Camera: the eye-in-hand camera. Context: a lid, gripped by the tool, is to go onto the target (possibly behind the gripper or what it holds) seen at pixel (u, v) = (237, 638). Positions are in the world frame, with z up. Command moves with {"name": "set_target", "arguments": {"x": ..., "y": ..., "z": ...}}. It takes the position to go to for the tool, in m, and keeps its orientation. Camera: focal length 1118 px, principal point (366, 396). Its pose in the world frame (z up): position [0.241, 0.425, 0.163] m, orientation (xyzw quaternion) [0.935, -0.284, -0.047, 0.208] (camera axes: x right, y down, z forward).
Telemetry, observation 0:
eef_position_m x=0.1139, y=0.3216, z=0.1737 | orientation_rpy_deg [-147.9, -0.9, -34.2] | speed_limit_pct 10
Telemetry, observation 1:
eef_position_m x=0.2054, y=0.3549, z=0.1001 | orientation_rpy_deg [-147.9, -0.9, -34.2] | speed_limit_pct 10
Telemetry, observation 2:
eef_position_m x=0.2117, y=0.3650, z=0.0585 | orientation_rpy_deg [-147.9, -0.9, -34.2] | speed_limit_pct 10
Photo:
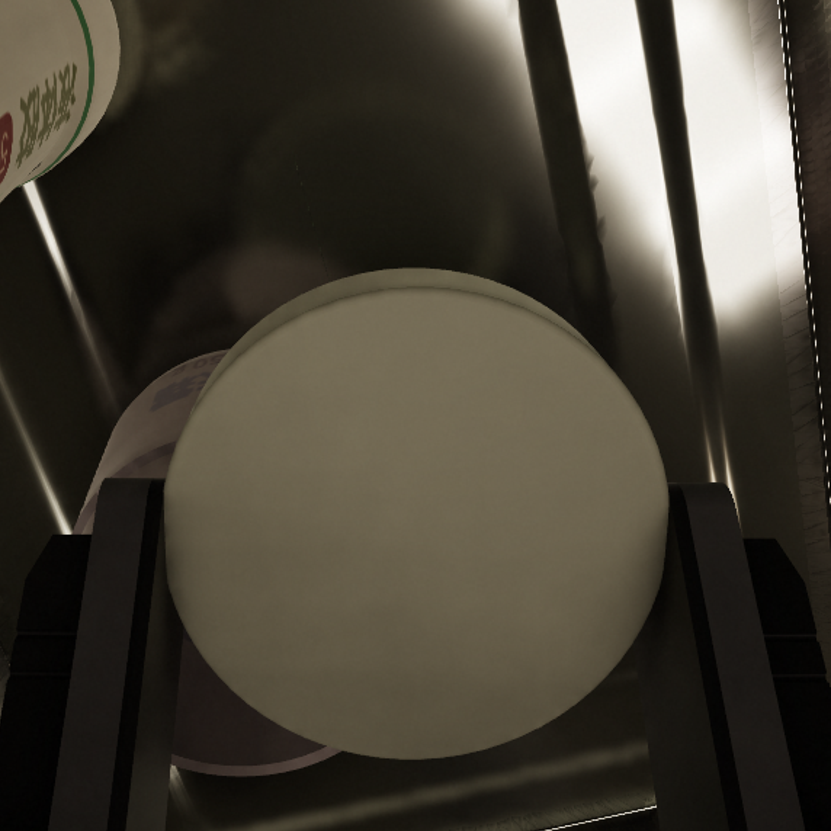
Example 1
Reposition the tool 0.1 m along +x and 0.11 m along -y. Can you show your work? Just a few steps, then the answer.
Now at x=0.2117, y=0.3650, z=0.0585
Move by x=0.1000, y=-0.1100, z=0.0000
x: 0.2117 + 0.1000 = 0.3117
y: 0.3650 - 0.1100 = 0.2550
z: 0.0585 + 0.0000 = 0.0585
Answer: {"name": "set_target", "arguments": {"x": 0.3117, "y": 0.2550, "z": 0.0585}}
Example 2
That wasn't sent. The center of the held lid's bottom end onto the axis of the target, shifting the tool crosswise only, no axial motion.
{"name": "set_target", "arguments": {"x": 0.1815, "y": 0.3573, "z": 0.0585}}
